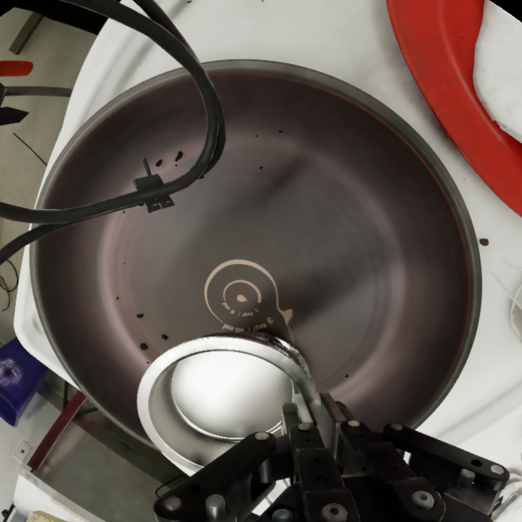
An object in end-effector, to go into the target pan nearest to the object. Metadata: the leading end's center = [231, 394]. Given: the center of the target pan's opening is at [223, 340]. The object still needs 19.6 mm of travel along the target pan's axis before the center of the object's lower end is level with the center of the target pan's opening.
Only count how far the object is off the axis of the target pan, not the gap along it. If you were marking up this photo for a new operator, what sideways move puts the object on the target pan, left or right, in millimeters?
Left, 16 mm
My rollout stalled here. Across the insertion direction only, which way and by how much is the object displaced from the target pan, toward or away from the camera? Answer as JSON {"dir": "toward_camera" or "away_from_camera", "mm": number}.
{"dir": "away_from_camera", "mm": 21}
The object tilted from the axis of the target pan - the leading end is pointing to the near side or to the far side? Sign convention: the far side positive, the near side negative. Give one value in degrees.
8.9
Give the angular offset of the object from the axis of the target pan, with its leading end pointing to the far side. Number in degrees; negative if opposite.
8.9
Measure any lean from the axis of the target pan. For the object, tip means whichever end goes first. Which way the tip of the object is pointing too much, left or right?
It points too much to the left.
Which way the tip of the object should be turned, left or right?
It should be turned to the right.
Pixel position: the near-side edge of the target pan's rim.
[325, 84]
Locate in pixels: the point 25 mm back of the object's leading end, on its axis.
[227, 422]
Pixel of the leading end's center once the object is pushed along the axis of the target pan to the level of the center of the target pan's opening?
[238, 373]
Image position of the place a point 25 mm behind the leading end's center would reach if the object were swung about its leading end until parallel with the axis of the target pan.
[221, 425]
